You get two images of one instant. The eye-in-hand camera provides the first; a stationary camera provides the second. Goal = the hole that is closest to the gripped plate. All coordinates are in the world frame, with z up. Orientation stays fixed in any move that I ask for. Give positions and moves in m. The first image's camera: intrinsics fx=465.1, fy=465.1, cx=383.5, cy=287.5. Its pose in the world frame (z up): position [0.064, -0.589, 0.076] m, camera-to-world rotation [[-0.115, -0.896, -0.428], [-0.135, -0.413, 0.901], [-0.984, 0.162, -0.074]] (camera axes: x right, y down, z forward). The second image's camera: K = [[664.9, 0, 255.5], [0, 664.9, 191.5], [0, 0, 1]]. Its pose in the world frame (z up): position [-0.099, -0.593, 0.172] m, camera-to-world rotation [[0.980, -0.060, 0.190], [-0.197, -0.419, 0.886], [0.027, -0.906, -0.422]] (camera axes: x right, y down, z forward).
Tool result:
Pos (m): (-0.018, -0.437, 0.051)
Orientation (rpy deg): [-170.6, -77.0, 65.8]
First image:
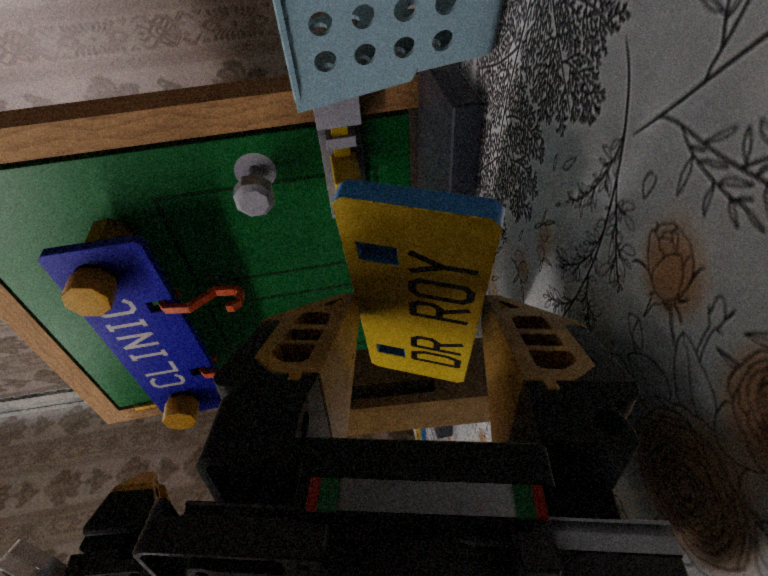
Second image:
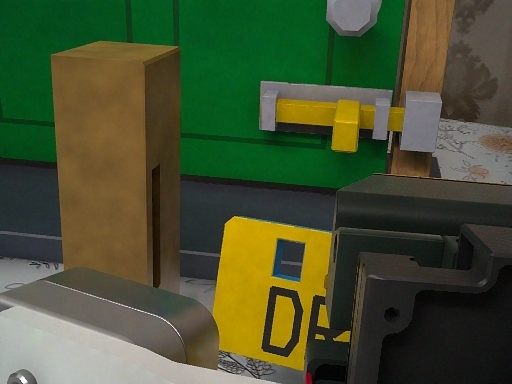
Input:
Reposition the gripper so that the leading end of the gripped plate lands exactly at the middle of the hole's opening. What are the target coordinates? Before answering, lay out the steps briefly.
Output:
Now at (-0.018, -0.437, 0.051)
Move by (-0.020, 0.014, 0.014)
x: -0.018 - 0.020 = -0.038
y: -0.437 + 0.014 = -0.423
z: 0.051 + 0.014 = 0.065
So: (-0.038, -0.423, 0.065)

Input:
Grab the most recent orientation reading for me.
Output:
[-170.6, -77.0, 65.8]

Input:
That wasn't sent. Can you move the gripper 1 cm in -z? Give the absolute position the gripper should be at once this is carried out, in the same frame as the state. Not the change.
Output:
(-0.018, -0.437, 0.041)
